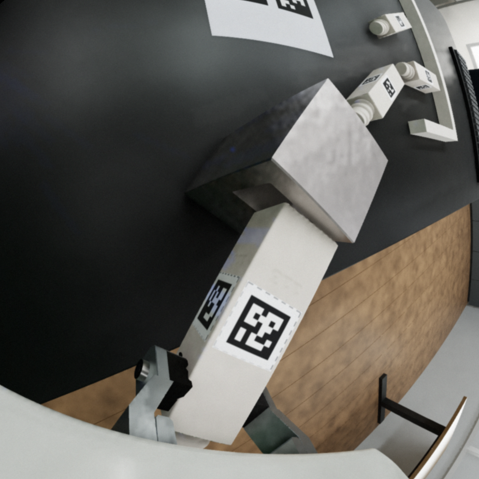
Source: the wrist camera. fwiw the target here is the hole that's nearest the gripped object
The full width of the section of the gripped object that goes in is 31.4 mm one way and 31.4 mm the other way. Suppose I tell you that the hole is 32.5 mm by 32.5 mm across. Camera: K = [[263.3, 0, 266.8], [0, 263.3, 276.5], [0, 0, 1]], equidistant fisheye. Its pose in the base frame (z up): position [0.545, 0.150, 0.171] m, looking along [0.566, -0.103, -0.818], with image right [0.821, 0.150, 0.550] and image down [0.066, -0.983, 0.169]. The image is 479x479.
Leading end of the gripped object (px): [294, 226]
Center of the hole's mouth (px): [274, 209]
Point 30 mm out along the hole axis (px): [241, 267]
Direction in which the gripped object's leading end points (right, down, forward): [0.47, -0.87, 0.14]
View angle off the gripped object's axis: 69°
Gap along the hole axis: 2 mm
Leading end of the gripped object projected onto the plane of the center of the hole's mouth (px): [296, 223]
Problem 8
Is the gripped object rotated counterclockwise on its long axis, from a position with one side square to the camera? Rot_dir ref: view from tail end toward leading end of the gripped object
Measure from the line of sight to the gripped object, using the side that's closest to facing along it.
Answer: No
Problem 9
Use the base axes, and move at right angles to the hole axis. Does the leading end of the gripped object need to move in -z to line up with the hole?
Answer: Yes
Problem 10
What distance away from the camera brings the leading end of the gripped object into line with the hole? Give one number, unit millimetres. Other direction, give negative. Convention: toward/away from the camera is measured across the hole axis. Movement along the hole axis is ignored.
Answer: -3
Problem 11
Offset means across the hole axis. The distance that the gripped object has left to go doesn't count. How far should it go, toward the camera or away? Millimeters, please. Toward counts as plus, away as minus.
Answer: +3 mm
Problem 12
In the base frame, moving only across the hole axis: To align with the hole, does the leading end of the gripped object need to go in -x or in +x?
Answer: -x
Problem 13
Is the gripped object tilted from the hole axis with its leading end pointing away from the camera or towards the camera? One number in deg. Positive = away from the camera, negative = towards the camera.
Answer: 0
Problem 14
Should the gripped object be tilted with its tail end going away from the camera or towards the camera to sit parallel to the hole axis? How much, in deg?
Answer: 0°
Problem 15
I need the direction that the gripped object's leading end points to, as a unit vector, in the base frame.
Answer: [0.41, 0.91, -0.01]
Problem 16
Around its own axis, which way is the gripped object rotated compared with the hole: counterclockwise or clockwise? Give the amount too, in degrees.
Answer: 9° counterclockwise
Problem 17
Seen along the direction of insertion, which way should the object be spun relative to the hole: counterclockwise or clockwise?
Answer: It should be spun clockwise.
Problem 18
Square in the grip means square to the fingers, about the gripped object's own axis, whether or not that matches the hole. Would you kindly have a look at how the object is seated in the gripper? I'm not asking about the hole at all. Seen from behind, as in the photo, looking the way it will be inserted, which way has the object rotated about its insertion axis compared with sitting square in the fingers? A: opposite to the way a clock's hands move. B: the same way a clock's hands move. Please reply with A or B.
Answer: A
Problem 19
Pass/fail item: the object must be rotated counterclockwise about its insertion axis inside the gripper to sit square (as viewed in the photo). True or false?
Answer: False
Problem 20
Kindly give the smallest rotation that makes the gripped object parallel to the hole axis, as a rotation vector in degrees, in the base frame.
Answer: [0, 0, 0]
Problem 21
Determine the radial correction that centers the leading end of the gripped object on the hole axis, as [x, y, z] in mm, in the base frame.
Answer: [-10.3, 4.6, -3.9]
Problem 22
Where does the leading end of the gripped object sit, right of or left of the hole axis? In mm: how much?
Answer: 12 mm right
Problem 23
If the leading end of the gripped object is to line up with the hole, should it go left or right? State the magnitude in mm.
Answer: 12 mm left
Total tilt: 0°
